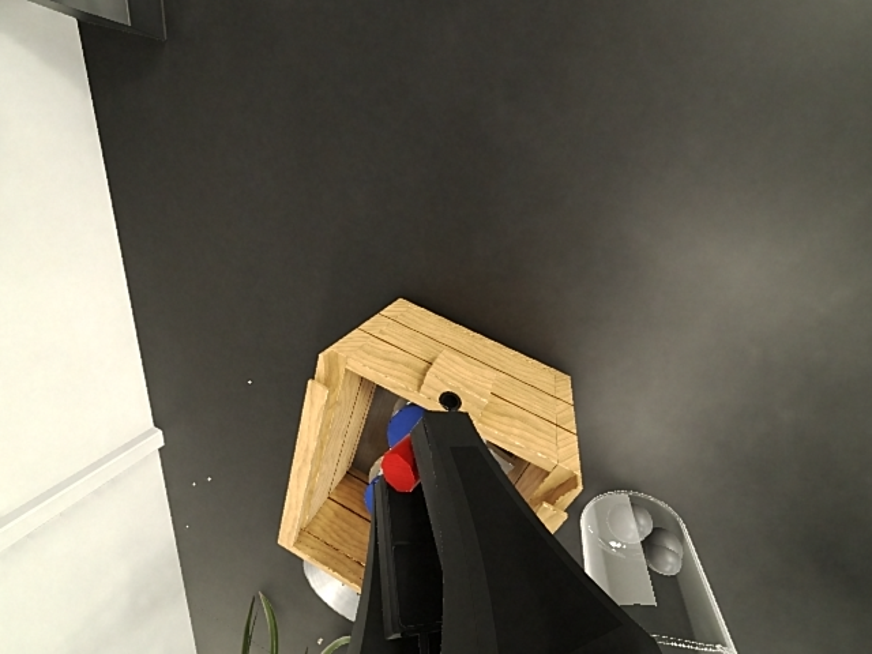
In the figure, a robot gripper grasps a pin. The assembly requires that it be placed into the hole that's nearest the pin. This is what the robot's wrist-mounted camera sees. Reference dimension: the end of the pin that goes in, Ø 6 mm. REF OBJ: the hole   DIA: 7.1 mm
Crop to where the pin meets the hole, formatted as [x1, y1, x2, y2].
[390, 340, 530, 480]
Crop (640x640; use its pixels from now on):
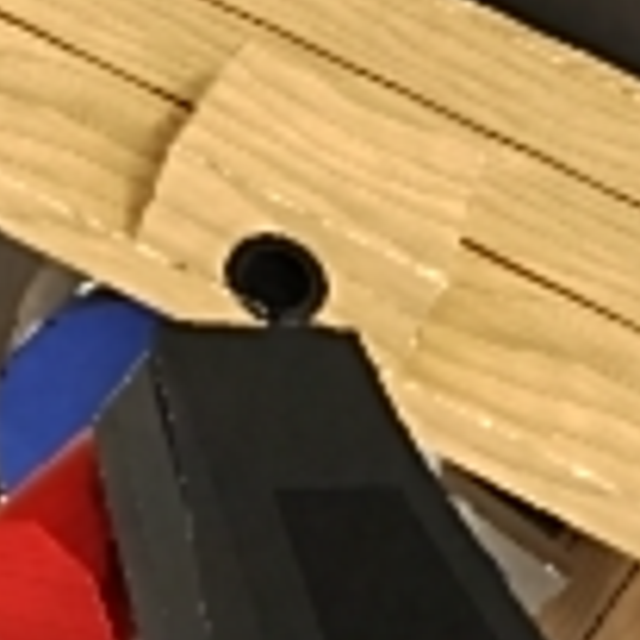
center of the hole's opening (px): x=276, y=280
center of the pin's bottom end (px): x=322, y=333
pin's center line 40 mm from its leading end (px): x=81, y=564
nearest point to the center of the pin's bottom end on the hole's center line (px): x=270, y=290
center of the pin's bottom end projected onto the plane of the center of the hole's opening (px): x=327, y=322
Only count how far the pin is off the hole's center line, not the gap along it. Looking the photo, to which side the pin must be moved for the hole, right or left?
Left
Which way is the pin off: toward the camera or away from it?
Away from the camera, 2.0 mm.
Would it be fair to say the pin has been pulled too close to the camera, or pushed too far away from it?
pushed
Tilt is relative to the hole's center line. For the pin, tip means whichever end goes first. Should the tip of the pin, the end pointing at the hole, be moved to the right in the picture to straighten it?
No
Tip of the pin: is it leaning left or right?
Right.
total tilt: 15 degrees
